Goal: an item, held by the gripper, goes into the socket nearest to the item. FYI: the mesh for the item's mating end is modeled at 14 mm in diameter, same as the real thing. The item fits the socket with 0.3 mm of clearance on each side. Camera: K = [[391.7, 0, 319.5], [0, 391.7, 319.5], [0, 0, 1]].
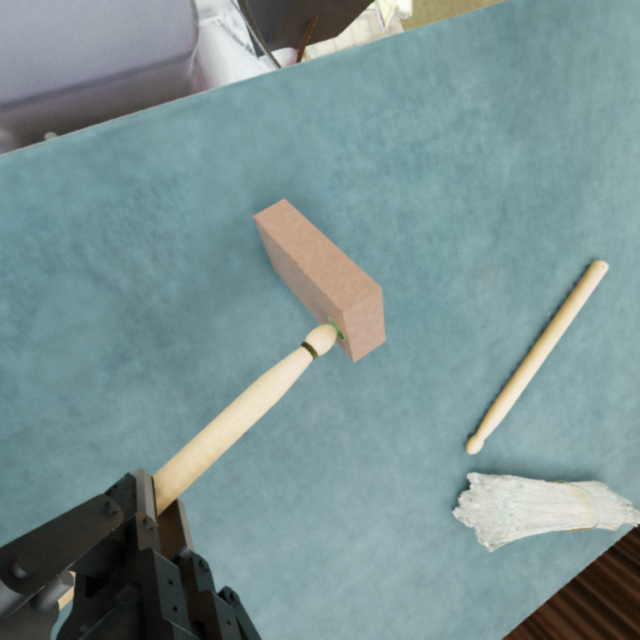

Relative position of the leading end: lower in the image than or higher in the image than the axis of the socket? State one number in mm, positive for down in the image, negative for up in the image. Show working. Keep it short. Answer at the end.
Leading end at (333, 327), socket at (336, 329)
Gap along the axis ≈ 0.6 mm
Pushed straight in, it lands at (334, 327)
Its miss has a component of 2.8 px up in the image
Scale that way ≈ 1.79 px/mm
Offset = 2.8 / 1.79 = 1.6 mm
Answer: -1.6
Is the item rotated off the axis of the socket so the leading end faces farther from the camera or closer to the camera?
Farther
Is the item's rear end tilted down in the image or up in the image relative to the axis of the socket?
Down
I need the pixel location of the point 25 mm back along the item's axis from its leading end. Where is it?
(301, 357)
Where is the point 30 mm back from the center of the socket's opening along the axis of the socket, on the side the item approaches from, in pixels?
(291, 359)
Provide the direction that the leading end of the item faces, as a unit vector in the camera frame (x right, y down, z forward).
[0.70, -0.64, 0.31]
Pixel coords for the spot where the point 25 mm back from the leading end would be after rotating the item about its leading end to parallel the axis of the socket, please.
(296, 352)
